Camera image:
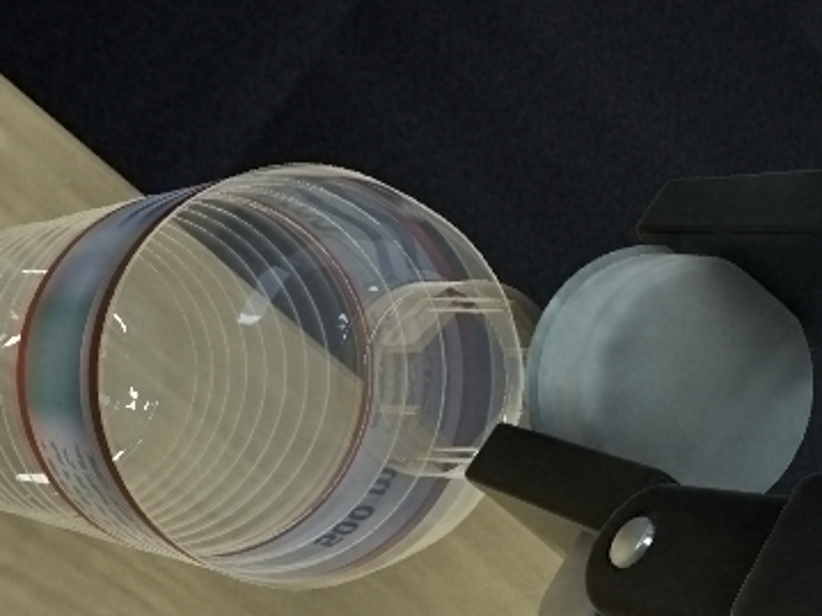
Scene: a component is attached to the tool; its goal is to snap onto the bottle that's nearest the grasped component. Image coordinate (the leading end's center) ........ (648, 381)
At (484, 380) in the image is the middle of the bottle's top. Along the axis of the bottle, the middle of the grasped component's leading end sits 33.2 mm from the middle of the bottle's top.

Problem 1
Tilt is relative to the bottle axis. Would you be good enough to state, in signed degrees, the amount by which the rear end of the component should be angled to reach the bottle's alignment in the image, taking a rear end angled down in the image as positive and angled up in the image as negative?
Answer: -3.6°

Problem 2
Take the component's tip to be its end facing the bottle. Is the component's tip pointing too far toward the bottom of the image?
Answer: No

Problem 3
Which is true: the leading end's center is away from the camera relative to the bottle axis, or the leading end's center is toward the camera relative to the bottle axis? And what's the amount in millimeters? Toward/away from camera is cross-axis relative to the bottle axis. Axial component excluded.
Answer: toward, 0.5 mm

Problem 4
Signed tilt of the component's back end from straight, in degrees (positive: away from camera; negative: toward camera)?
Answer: -12.0°

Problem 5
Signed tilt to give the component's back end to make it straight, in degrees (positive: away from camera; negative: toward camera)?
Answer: +12.0°
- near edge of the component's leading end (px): (523, 376)
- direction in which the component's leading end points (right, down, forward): [-0.40, -0.06, 0.91]
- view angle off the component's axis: 27.4°
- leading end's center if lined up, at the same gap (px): (652, 384)
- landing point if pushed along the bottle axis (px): (480, 378)
